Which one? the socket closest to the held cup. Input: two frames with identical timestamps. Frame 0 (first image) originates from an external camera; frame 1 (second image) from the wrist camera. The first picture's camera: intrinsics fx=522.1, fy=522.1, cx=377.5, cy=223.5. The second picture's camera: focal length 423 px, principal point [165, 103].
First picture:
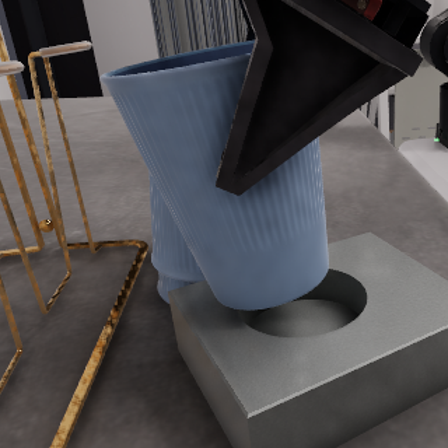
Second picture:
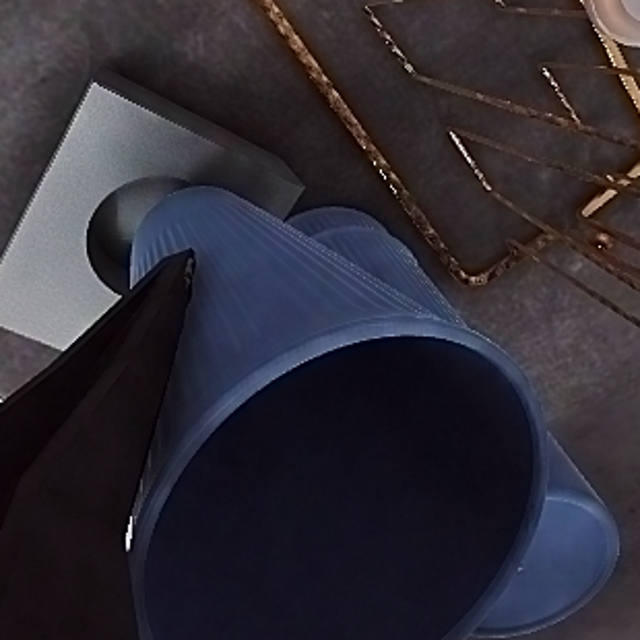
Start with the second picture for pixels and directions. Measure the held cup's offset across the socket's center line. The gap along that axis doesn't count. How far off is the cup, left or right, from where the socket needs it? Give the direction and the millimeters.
16.2 mm right

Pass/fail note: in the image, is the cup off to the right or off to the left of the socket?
Off to the right

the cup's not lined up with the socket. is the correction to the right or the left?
to the left

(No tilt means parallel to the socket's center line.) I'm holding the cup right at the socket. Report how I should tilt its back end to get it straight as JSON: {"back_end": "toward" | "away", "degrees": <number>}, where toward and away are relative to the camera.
{"back_end": "away", "degrees": 4}

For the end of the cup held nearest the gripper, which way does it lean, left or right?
right
